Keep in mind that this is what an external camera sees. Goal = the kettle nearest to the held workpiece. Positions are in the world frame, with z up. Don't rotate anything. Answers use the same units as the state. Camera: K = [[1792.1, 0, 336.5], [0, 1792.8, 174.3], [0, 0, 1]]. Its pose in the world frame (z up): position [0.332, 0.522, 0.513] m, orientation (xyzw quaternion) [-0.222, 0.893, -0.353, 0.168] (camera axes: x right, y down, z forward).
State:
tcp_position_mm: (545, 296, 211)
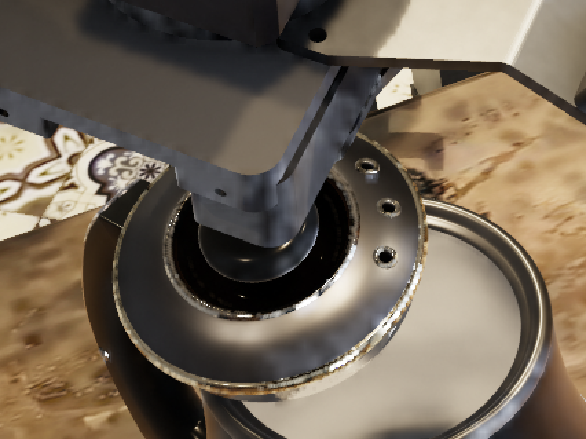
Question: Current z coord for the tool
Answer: 211

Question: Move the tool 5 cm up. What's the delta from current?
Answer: (0, 0, 50)
